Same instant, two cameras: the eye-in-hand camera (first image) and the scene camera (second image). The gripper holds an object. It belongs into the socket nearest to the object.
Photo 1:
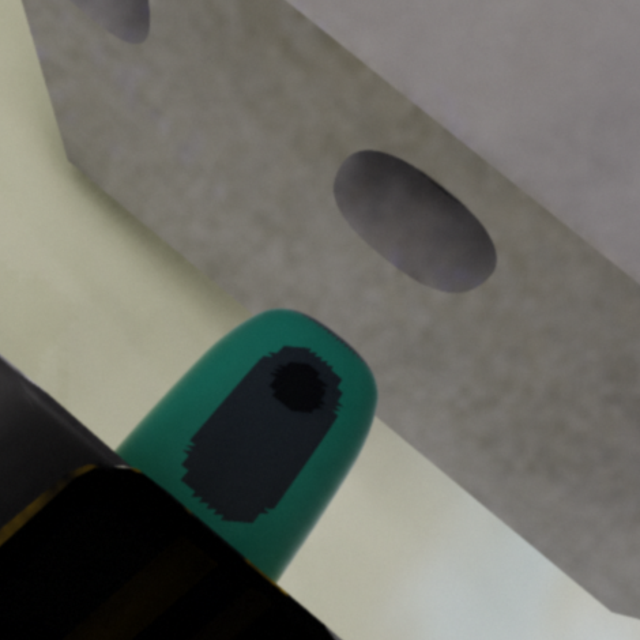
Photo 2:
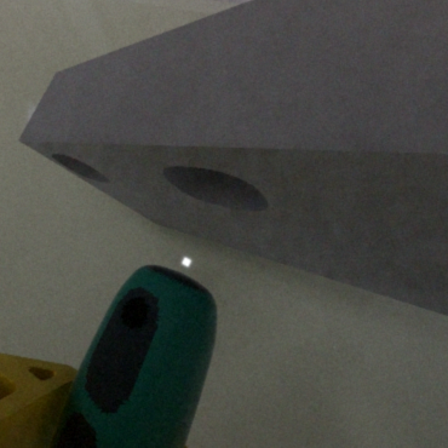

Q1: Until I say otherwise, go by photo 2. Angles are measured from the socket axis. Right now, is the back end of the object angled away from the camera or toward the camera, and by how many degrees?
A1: Toward the camera, 2 degrees
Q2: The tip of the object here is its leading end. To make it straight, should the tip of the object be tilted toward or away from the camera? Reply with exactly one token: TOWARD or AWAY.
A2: TOWARD
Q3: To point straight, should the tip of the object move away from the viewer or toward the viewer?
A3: toward
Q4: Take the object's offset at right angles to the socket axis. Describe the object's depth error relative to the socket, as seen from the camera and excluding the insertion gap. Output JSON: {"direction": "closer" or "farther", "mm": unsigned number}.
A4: {"direction": "closer", "mm": 3.0}
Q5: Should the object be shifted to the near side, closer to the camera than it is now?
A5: No
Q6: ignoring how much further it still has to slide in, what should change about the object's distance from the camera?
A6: make it farther
